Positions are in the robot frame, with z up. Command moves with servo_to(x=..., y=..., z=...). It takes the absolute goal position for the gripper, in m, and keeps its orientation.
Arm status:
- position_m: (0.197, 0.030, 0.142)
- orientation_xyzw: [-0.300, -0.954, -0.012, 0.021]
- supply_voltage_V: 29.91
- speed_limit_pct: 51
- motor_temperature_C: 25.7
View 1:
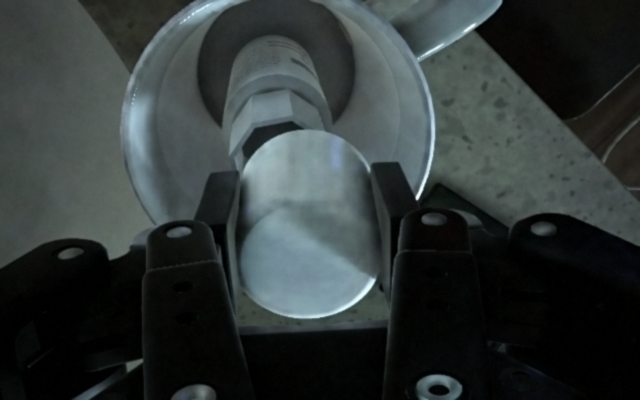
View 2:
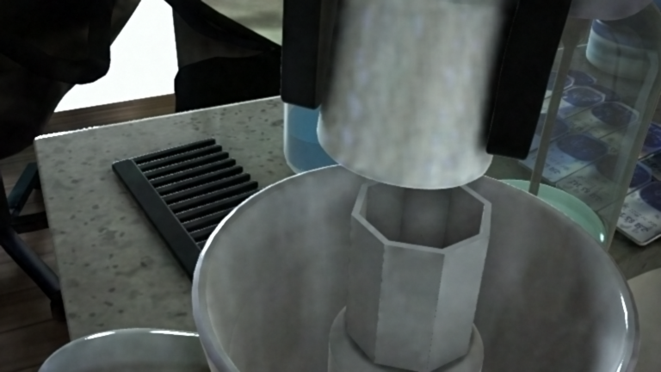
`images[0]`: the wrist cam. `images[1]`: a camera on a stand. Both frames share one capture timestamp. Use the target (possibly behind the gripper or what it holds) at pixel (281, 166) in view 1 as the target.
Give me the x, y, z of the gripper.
(0.197, 0.030, 0.142)
